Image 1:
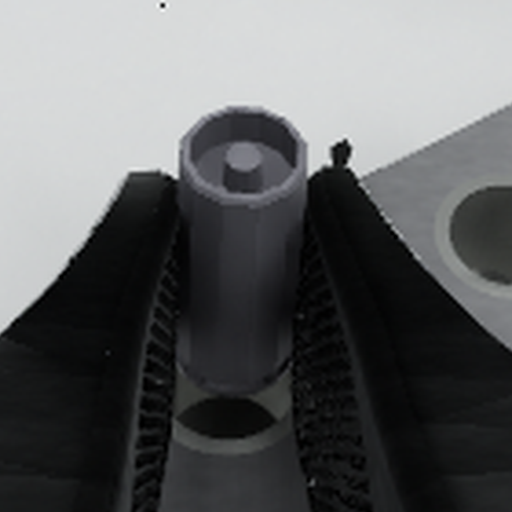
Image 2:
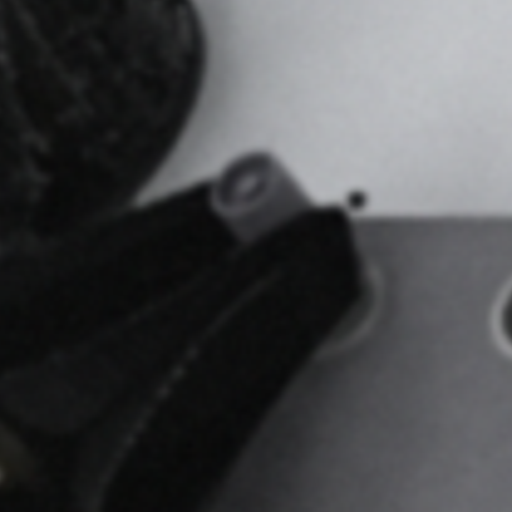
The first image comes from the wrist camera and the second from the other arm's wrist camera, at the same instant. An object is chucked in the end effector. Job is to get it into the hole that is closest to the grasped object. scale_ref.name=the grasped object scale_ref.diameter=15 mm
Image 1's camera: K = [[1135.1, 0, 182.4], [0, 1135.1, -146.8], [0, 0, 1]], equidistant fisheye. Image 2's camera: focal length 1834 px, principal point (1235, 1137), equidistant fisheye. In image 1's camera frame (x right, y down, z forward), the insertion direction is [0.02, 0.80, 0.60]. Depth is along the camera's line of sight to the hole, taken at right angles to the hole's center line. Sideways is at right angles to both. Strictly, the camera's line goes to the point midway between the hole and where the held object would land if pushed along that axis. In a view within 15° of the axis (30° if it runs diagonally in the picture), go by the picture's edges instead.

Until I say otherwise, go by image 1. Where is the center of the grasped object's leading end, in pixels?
(233, 343)
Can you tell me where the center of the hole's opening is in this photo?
(228, 378)
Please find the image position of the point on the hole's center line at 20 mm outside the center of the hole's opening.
(230, 296)
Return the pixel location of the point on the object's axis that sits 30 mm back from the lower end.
(241, 192)
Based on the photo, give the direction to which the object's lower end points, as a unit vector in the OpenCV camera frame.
[0.01, 0.82, 0.57]
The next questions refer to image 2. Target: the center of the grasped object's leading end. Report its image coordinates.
(331, 285)
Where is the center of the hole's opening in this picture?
(332, 306)
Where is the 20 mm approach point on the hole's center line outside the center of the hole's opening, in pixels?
(284, 255)
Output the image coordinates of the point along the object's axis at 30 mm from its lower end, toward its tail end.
(260, 201)
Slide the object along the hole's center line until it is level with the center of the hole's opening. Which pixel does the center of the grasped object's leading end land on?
(343, 297)
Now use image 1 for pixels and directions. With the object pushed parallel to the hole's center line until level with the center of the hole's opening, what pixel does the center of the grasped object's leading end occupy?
(232, 362)
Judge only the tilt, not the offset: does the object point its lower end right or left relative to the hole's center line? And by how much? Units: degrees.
left, 1°
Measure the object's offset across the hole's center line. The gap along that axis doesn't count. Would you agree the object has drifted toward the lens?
No
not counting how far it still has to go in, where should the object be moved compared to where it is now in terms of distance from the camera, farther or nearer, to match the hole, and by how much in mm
nearer, 2.3 mm
